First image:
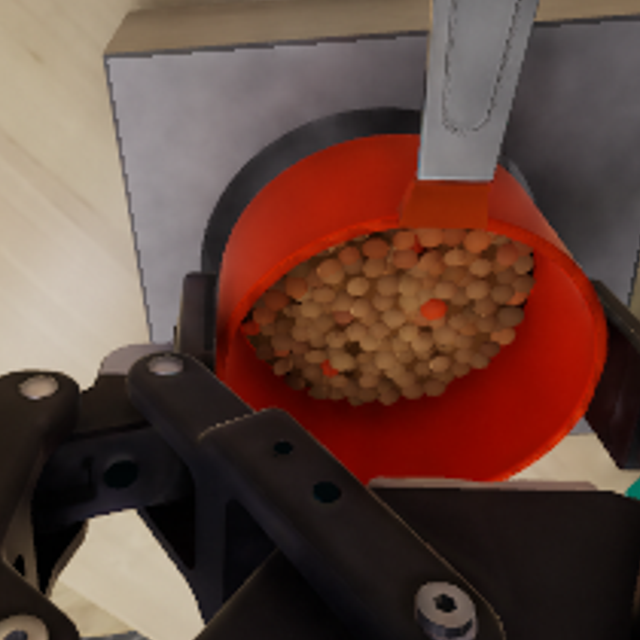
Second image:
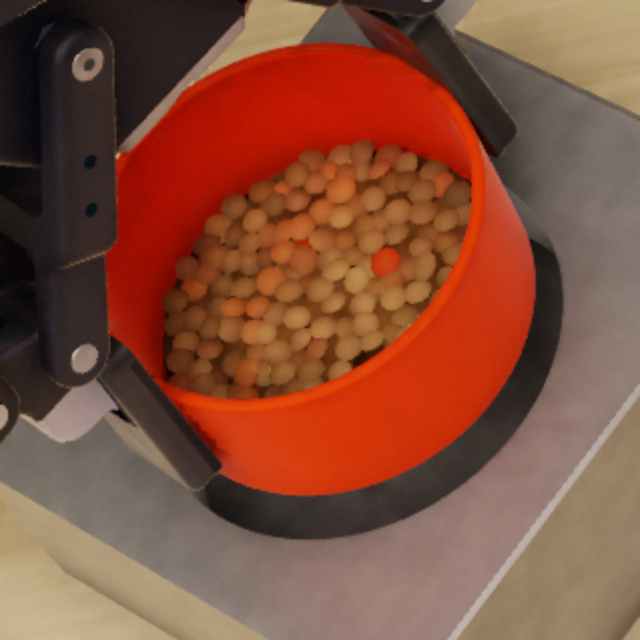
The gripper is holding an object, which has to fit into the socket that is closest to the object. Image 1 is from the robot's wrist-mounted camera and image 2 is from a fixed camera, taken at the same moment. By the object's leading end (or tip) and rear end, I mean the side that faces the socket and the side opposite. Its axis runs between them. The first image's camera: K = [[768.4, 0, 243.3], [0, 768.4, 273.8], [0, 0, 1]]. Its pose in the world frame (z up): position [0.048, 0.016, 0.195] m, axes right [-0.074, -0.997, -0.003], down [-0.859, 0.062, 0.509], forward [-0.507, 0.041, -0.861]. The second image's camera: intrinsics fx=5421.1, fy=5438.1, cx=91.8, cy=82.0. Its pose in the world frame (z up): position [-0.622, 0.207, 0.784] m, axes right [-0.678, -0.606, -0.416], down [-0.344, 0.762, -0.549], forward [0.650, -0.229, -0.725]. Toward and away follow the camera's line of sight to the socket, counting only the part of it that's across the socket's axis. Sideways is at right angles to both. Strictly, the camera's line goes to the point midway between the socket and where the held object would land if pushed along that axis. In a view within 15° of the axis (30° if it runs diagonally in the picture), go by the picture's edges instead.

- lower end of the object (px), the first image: [380, 280]
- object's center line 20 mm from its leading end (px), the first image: [396, 336]

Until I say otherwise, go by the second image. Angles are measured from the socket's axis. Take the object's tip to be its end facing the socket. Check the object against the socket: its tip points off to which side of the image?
Left

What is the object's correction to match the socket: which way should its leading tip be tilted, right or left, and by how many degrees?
Right, 2 degrees
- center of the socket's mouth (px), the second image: [355, 345]
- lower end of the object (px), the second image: [343, 317]

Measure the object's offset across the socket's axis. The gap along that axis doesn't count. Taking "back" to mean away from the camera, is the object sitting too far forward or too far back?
too far back
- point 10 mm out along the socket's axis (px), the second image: [334, 316]

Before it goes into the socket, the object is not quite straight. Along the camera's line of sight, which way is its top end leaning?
Toward the camera
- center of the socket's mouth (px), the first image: [369, 271]
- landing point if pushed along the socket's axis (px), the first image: [376, 266]
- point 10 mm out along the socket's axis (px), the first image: [375, 294]
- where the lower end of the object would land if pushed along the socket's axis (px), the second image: [356, 336]
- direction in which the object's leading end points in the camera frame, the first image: [-0.01, -0.57, 0.82]
